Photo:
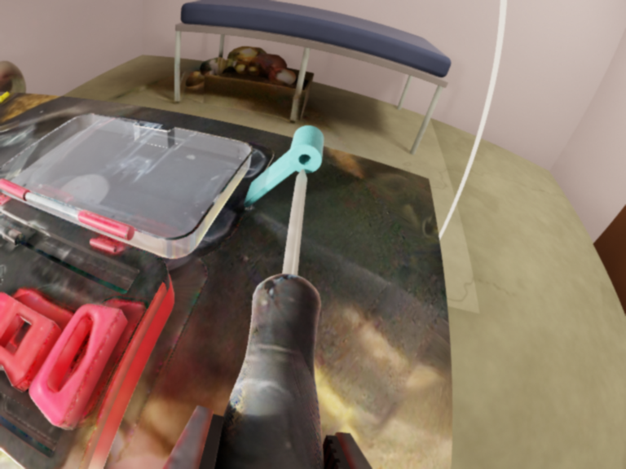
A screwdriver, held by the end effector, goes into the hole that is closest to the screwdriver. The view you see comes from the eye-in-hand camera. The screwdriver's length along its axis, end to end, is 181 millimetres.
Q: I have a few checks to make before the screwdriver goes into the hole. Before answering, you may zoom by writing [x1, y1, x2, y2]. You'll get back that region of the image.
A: [250, 130, 350, 230]
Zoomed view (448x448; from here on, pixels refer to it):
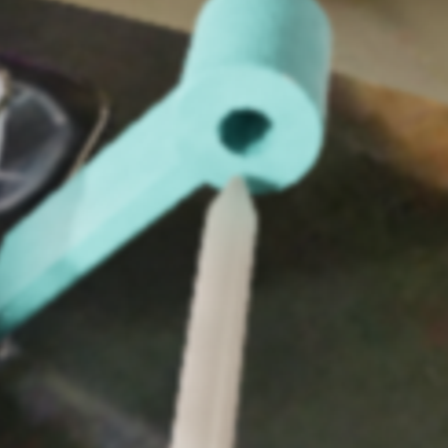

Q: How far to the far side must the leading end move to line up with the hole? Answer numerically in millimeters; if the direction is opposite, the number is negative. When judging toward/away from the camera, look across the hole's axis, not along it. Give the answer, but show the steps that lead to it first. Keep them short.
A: Leading end at (237, 180), hole at (246, 132)
Gap along the axis ≈ 0.7 mm
Pushed straight in, it lands at (237, 177)
Its miss has a component of 45.9 px to the far side
Scale that way ≈ 7.18 px/mm
Offset = 45.9 / 7.18 = 6.4 mm
Answer: -6.4
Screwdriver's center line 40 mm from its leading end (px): (203, 402)
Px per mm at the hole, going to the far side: 7.3
